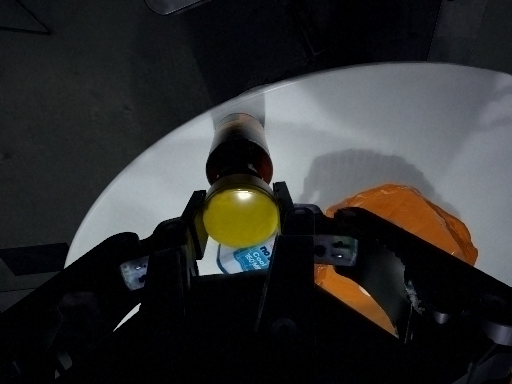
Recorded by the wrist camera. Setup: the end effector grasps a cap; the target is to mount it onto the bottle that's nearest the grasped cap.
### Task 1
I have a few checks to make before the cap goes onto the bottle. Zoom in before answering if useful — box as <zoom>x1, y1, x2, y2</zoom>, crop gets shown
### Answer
<zoom>170, 110, 290, 230</zoom>
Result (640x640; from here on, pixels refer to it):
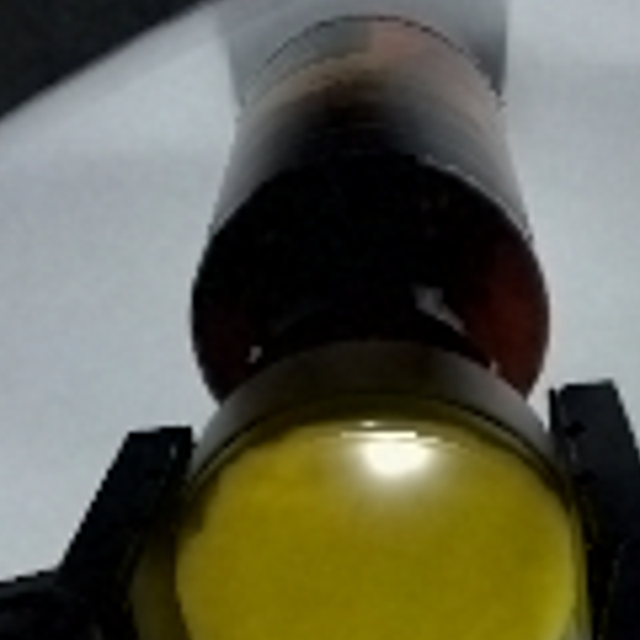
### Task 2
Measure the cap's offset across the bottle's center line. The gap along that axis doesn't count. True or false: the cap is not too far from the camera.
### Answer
True
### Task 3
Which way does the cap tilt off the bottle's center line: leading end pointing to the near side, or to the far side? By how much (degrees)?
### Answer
Near side, 1°
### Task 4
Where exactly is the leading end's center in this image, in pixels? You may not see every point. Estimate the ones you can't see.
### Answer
x=376, y=505
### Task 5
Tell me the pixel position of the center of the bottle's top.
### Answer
x=371, y=421
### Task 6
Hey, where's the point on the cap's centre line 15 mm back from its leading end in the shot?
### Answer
x=377, y=594
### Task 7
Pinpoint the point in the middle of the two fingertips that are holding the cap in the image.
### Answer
x=379, y=487
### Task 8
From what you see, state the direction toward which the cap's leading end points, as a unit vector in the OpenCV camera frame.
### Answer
[-0.06, -0.54, 0.84]
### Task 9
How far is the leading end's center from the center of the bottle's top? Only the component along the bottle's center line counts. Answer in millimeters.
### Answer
24.7 mm
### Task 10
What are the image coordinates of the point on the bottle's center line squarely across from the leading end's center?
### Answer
x=371, y=538
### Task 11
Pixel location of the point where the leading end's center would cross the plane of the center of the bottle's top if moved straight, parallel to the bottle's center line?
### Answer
x=376, y=390
